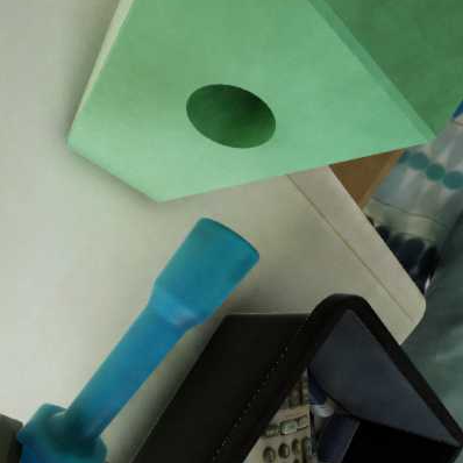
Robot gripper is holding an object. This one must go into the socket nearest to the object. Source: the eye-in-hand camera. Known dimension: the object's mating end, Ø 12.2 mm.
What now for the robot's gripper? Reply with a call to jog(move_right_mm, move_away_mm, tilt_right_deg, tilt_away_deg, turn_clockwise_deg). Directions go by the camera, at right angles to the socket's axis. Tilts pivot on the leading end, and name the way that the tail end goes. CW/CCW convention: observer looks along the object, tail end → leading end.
jog(-9.2, 1.6, 11, -4, 0)
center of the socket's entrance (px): [228, 120]
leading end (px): [229, 237]
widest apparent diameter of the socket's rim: 93 px
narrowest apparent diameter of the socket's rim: 59 px

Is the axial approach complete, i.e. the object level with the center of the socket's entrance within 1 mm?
no
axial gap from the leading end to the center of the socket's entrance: 16.7 mm
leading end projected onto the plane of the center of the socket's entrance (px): [287, 133]
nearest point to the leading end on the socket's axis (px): [179, 218]
